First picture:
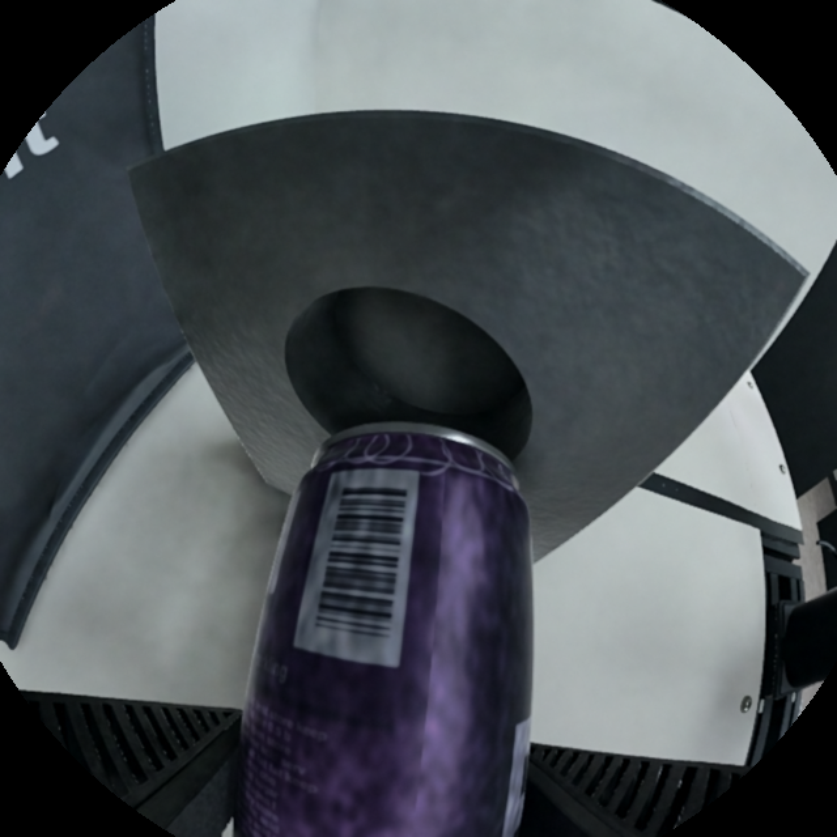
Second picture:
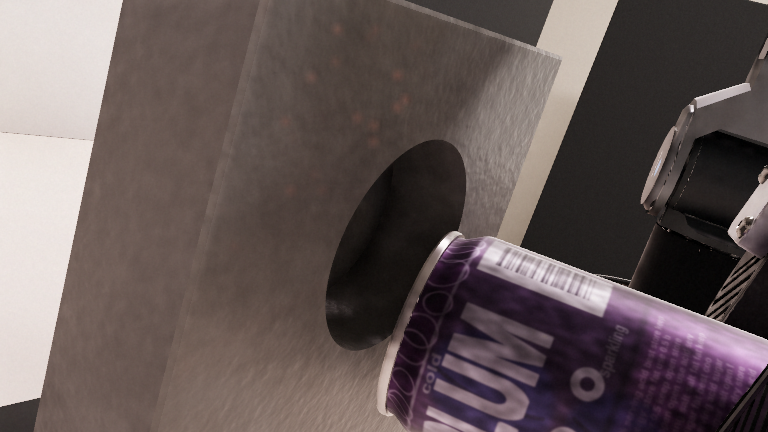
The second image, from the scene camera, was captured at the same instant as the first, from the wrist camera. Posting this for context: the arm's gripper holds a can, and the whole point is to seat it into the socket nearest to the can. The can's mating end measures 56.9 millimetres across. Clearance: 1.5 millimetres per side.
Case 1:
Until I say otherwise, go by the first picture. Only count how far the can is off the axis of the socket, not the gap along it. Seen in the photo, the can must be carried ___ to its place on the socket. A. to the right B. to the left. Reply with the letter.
B

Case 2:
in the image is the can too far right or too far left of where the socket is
too far right

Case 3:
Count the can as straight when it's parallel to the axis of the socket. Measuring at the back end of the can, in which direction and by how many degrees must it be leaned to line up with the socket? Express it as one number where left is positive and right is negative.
+13°

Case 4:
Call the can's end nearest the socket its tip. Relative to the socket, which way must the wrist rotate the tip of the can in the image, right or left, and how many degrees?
Right, 13 degrees

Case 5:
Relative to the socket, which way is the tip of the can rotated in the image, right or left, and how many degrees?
Left, 13 degrees

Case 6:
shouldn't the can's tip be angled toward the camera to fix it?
yes

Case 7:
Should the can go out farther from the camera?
No

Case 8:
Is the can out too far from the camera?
Yes
